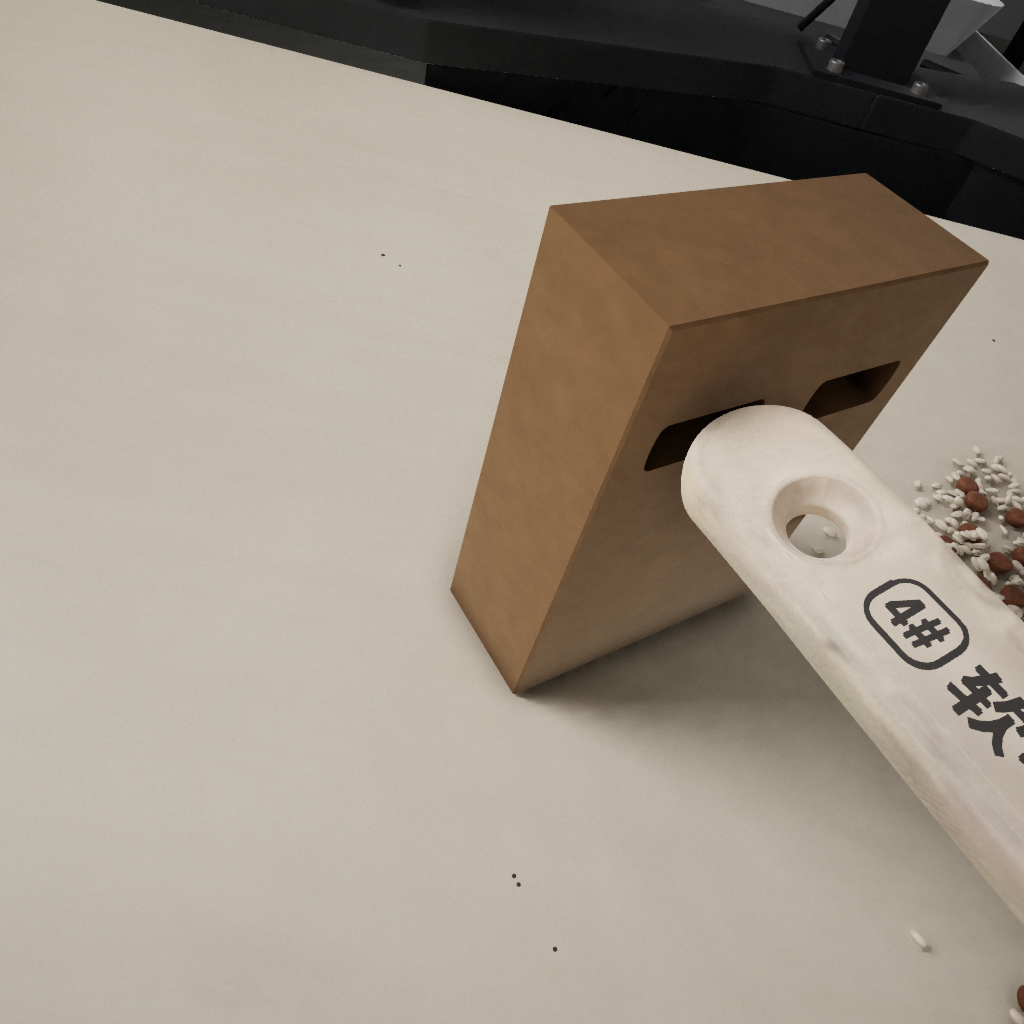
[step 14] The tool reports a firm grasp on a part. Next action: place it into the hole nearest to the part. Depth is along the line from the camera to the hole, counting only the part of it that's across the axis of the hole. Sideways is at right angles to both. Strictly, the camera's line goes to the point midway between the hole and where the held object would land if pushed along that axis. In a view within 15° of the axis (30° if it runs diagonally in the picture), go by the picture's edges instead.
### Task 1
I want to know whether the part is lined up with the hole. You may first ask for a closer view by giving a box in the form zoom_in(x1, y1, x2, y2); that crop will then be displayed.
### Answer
zoom_in(424, 110, 1024, 710)
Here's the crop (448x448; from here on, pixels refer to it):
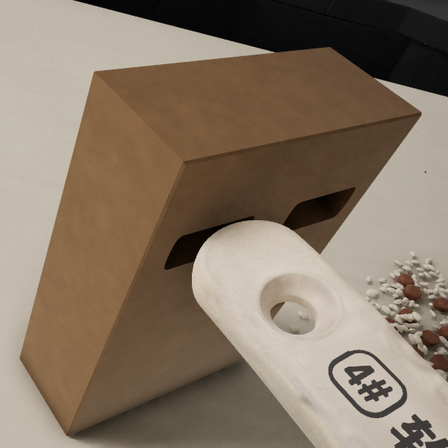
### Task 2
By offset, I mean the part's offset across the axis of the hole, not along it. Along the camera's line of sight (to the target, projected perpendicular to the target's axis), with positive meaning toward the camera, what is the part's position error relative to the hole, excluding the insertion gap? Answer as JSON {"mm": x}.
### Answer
{"mm": 10}
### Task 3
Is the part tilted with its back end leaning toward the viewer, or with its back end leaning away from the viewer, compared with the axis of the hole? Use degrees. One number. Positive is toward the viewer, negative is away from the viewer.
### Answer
+1
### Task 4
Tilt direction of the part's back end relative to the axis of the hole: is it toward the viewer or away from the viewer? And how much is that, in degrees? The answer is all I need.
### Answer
1° toward
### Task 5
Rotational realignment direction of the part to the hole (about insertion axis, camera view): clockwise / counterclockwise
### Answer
clockwise
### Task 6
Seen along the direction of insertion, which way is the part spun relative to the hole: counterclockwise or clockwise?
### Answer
It's spun counterclockwise.
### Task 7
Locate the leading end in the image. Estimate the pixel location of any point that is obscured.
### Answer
x=218, y=238
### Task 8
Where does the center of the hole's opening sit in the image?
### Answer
x=210, y=242
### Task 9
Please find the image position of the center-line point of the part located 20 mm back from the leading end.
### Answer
x=281, y=305
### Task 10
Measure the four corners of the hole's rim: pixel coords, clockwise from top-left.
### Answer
x=177, y=237, x=257, y=214, x=238, y=247, x=160, y=271
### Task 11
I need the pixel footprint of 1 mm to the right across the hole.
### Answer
4.4
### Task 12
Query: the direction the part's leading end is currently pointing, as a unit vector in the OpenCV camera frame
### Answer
[-0.49, -0.71, 0.51]
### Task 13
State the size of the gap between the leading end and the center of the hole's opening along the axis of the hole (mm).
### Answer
5
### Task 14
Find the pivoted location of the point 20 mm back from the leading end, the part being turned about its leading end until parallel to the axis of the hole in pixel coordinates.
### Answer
x=281, y=306
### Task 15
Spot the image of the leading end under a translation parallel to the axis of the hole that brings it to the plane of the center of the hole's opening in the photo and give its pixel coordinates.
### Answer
x=203, y=222
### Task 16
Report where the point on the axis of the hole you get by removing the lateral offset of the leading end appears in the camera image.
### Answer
x=224, y=258
